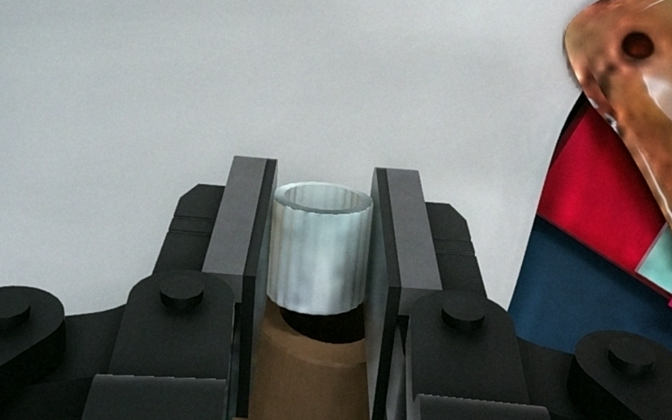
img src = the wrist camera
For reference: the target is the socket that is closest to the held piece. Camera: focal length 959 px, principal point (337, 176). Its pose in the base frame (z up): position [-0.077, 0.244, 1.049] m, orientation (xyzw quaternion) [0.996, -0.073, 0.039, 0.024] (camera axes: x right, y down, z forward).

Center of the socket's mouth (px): (327, 313)
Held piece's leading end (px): (314, 295)
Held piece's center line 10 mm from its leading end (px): (319, 236)
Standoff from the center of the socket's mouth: 8 mm
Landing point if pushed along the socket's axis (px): (305, 334)
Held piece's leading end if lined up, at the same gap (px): (336, 275)
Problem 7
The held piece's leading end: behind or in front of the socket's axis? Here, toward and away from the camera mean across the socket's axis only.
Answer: In front
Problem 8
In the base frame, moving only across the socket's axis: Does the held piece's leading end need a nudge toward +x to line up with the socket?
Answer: Yes
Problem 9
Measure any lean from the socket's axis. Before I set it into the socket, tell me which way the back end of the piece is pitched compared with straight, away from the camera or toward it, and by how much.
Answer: Away from the camera by 9°
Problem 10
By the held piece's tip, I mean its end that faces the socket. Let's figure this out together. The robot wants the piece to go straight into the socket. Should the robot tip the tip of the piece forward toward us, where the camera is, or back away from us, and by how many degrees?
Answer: Back away from us, 9 degrees.
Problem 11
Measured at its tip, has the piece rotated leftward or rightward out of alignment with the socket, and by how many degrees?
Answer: Rightward, 8°
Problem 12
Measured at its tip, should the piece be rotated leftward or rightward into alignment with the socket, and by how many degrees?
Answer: Leftward, 8°
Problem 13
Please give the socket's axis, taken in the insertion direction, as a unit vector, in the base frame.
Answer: [-0.30, -0.86, -0.42]
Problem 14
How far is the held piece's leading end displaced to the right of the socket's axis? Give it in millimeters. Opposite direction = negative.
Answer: -3
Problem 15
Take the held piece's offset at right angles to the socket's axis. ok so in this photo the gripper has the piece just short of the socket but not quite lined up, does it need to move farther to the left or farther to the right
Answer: farther to the right
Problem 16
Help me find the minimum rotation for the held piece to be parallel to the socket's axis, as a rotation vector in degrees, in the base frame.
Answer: [10, -1, -6]
